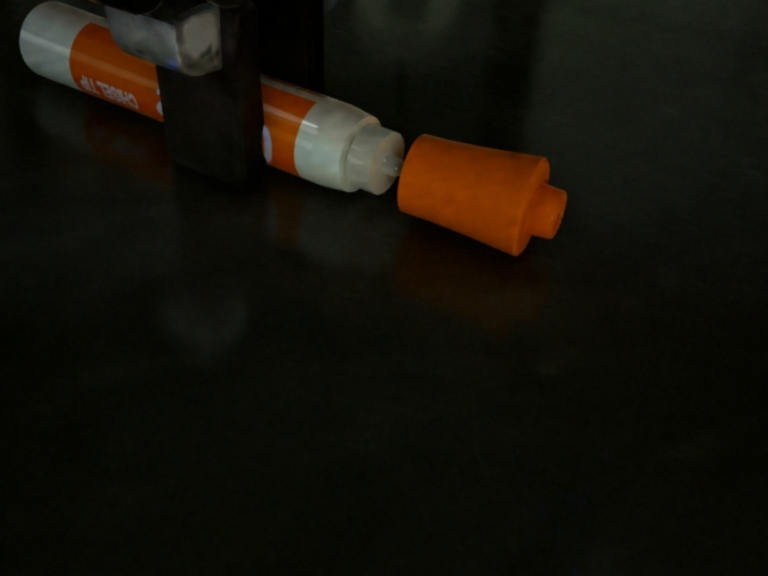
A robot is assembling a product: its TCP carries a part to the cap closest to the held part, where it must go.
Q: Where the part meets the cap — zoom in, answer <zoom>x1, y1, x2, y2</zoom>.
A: <zoom>170, 0, 490, 320</zoom>
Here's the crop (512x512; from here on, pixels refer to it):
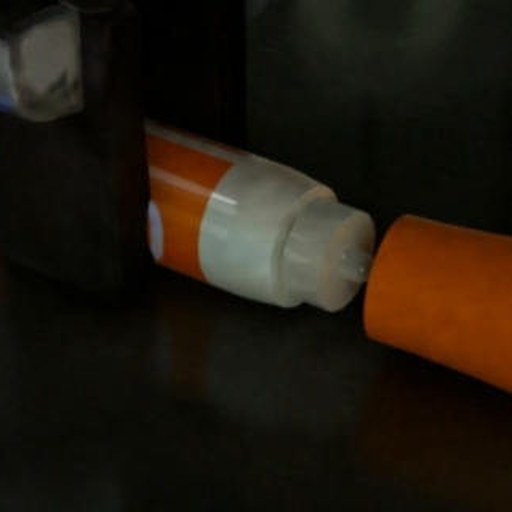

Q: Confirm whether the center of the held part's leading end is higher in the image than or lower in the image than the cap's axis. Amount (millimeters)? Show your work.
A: Leading end at [374, 272], cap at [391, 277]
Gap along the axis ≈ 2.2 mm
Pushed straight in, it lands at [391, 277]
Its miss has a component of 0.4 px toward the top of the picture
Scale that way ≈ 8.44 px/mm
Offset = 0.4 / 8.44 = 0.0 mm
So: 0.0 mm

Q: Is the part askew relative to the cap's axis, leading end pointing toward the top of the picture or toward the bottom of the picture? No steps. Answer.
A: down

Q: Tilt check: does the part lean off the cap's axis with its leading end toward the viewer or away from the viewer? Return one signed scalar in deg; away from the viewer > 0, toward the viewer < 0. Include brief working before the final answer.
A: Leading end at [374, 272]
30 mm back along its center line: [178, 199]
If it were straight, that would be at [160, 209]
The difference has a component of 13.0 px away from the viewer
At about 3.75 px/mm, that's 13.0 / 3.75 = 3.5 mm
Its rear end leans asin(3.5 / 30) = 7° that way, so its leading end points toward the viewer
So: -7
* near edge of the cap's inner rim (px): [372, 272]
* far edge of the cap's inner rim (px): [408, 282]
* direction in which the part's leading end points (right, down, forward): [0.83, 0.37, -0.41]
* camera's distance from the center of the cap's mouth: 16.1 cm
